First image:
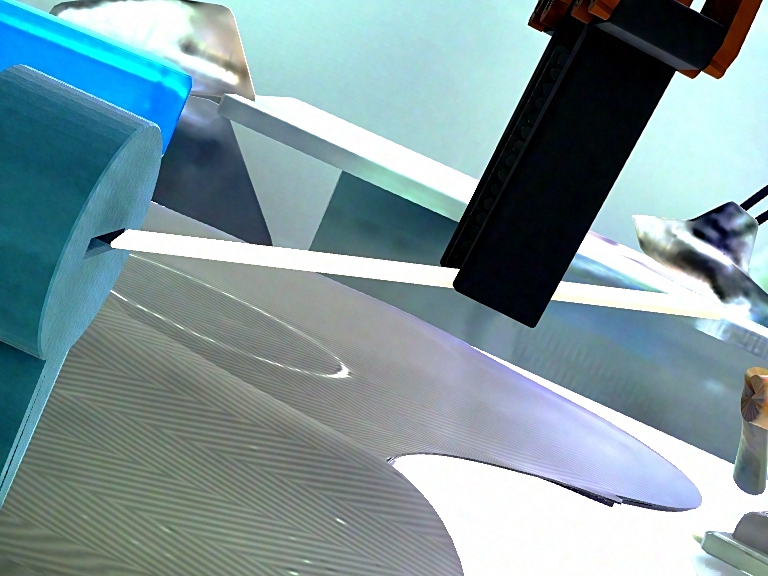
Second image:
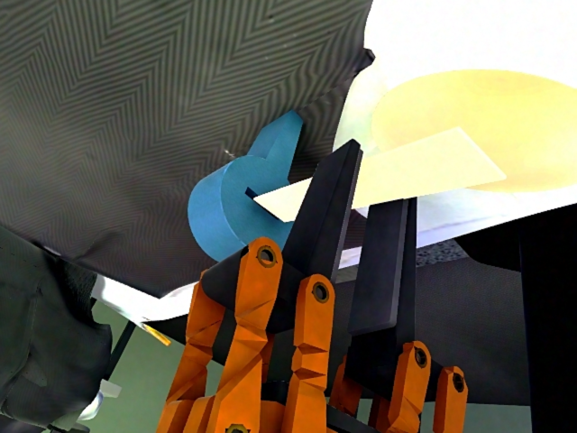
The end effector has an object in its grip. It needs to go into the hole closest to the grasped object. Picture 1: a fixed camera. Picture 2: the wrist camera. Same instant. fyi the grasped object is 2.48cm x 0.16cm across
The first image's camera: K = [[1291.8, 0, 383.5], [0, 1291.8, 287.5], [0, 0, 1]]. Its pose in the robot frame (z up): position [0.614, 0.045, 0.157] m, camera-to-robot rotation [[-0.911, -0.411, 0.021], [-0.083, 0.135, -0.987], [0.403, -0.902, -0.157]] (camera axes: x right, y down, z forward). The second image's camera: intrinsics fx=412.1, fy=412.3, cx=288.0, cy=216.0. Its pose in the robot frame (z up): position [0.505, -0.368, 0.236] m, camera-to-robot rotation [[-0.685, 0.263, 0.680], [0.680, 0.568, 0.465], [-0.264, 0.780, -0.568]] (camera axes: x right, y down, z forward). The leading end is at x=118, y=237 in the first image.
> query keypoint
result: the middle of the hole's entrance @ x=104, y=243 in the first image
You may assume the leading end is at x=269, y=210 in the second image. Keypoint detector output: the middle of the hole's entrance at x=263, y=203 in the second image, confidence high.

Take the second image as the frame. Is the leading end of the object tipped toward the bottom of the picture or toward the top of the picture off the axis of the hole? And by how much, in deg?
3° up
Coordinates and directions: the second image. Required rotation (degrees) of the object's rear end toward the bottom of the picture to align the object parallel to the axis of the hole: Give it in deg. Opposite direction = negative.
-3
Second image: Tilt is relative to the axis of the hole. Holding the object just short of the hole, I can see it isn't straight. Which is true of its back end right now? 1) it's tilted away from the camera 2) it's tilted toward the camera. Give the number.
2
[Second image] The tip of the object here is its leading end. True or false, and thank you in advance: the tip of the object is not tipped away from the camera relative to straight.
False
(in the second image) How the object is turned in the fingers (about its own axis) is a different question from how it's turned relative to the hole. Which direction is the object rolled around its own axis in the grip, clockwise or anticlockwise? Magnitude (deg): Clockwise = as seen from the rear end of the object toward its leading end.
1° clockwise
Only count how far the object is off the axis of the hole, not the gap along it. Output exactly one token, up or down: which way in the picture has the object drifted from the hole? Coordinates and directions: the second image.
down
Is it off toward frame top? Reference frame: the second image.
No
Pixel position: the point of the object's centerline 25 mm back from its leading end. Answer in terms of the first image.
x=221, y=250
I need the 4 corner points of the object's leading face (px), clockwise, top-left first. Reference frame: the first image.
x=111, y=240, x=126, y=229, x=126, y=235, x=110, y=247
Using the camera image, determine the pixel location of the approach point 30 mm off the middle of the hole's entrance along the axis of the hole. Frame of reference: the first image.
x=215, y=293
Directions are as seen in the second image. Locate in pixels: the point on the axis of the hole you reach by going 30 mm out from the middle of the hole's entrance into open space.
x=296, y=188
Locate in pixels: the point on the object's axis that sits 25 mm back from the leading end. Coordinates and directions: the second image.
x=289, y=204
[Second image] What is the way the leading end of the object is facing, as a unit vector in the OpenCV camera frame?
[-0.48, 0.10, 0.87]
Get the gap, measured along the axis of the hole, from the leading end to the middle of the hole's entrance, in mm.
3.6
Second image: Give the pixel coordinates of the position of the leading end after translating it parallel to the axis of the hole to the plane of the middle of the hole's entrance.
x=265, y=211
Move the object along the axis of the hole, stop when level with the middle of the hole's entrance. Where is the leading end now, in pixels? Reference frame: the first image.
x=105, y=231
